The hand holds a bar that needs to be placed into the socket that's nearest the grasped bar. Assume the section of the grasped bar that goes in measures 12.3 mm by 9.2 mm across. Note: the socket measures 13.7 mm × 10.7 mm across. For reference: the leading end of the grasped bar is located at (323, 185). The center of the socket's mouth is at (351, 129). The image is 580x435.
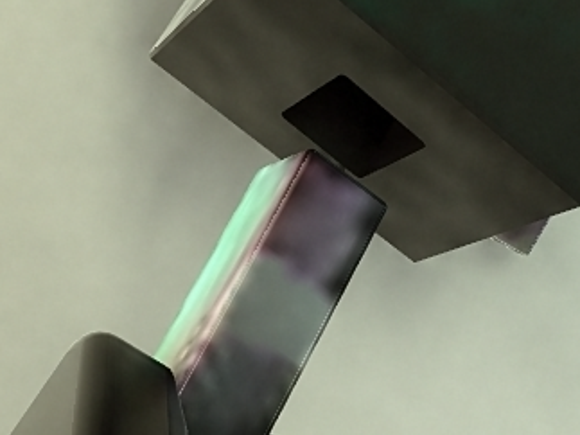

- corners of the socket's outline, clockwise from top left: (278, 114), (342, 72), (429, 145), (359, 179)
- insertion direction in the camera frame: [0.42, -0.82, 0.38]
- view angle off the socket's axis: 61°
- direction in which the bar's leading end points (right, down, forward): [0.43, -0.86, 0.28]
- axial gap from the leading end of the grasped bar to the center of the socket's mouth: 9 mm
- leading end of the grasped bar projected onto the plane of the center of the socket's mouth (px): (364, 113)
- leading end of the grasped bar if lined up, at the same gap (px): (311, 199)
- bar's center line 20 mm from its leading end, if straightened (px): (217, 369)
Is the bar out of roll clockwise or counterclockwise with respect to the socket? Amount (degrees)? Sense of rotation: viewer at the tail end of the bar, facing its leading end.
clockwise, 1°
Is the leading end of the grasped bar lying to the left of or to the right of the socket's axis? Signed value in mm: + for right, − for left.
0
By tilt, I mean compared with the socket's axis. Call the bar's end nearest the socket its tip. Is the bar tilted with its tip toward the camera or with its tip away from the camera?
It's tilted 6° with its tip toward the camera.
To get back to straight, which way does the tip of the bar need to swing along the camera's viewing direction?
Away from the camera
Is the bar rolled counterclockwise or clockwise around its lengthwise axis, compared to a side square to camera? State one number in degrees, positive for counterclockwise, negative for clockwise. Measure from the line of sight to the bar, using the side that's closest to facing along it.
-17
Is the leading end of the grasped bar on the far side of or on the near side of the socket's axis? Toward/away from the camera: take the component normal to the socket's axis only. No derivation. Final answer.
near side
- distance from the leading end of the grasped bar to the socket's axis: 4 mm
